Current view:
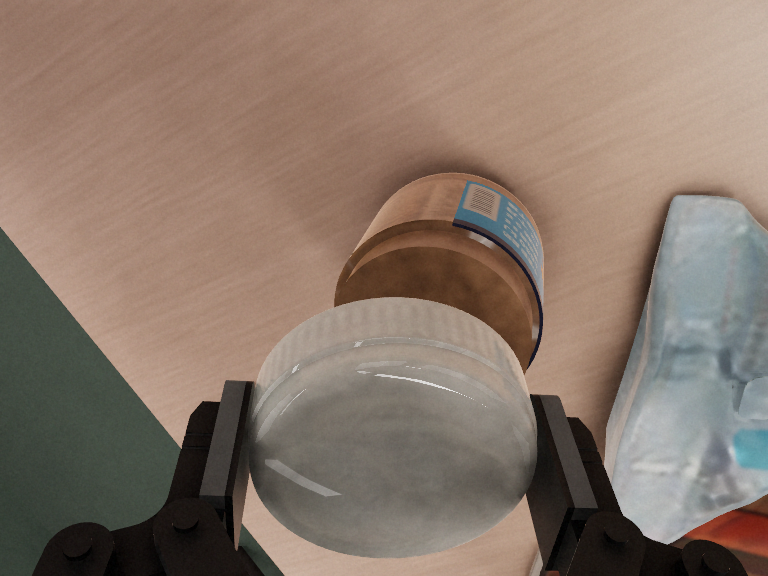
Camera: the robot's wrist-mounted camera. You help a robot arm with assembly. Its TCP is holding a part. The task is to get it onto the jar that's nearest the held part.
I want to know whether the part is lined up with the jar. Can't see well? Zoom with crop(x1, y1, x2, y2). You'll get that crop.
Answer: crop(160, 116, 620, 576)
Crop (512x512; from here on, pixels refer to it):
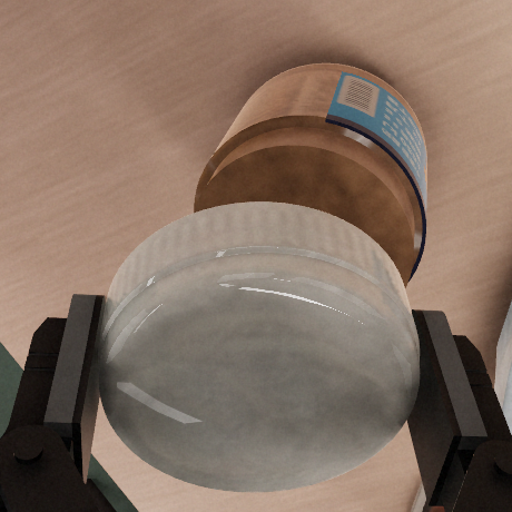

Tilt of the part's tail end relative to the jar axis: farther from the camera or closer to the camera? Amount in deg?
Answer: farther, 6°

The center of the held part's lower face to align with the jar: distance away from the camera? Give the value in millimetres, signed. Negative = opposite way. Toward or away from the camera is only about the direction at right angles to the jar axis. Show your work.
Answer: Leading end at (256, 321), jar at (299, 249)
Gap along the axis ≈ 37.6 mm
Pushed straight on, it lands at (283, 242)
Its miss has a component of 1.1 px closer to the camera
Scale that way ≈ 3.11 px/mm
Offset = 1.1 / 3.11 = 0.4 mm
So: +0.4

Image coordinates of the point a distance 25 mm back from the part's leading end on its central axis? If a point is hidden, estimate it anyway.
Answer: (260, 407)

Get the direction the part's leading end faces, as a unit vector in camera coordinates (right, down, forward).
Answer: [-0.03, -0.58, 0.82]

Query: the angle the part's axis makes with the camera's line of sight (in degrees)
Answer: 45°

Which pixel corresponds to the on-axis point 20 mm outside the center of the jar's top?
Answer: (287, 288)

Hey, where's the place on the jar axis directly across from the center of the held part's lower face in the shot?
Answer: (274, 329)

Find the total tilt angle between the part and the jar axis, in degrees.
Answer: 16°
